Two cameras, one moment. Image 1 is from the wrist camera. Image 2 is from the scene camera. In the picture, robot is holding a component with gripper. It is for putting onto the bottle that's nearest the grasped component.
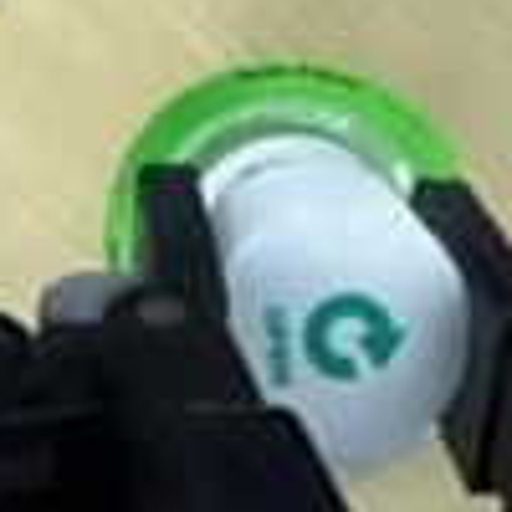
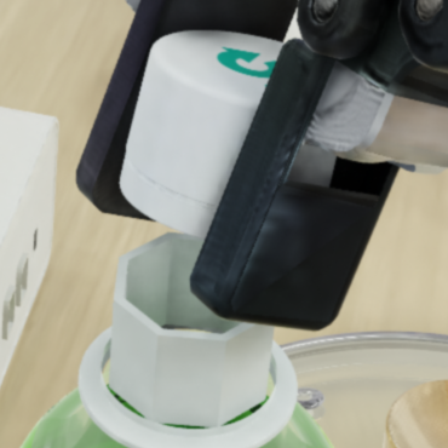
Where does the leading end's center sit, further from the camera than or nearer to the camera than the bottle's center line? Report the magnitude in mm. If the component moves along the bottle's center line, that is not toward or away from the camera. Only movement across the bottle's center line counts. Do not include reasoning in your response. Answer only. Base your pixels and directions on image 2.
further, 2.3 mm
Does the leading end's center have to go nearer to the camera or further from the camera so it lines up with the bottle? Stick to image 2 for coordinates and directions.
nearer
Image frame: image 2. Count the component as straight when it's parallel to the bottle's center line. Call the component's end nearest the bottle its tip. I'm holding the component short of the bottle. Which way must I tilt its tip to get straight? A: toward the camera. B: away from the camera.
B
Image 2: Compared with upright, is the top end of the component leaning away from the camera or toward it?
away
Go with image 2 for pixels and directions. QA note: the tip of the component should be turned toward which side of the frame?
Right
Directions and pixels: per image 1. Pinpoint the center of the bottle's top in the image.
(298, 248)
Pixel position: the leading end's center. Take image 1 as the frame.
(303, 278)
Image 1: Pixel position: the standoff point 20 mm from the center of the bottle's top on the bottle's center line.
(302, 249)
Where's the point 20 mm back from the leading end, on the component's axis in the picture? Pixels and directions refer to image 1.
(337, 335)
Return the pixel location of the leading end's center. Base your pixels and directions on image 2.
(223, 204)
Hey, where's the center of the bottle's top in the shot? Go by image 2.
(196, 284)
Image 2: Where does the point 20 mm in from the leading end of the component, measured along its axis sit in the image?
(256, 70)
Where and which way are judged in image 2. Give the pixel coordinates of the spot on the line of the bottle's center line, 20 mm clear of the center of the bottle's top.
(206, 172)
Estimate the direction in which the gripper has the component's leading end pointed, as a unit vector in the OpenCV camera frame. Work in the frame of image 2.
[-0.21, 0.88, 0.42]
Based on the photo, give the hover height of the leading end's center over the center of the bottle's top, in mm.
12.9 mm
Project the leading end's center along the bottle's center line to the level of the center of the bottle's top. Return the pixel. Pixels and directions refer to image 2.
(217, 275)
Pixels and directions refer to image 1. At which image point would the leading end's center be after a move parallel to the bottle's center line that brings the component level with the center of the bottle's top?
(300, 275)
